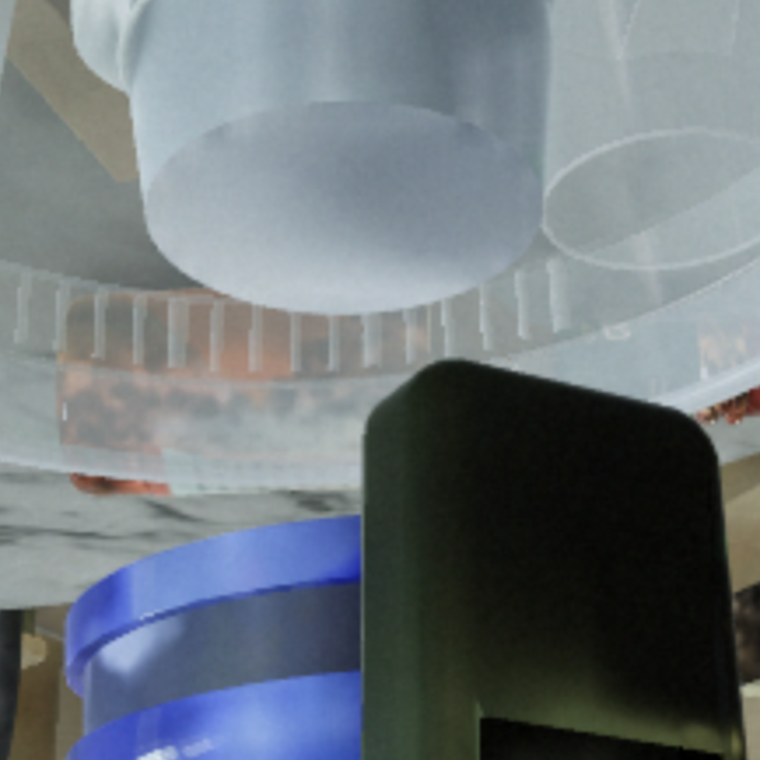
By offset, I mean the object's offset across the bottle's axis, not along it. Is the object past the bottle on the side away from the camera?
Yes
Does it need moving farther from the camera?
No.
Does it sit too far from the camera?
Yes.
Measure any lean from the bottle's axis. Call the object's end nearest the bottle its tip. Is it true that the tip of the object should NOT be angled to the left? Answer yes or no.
yes
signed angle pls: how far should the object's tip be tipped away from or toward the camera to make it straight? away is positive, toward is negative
+3°
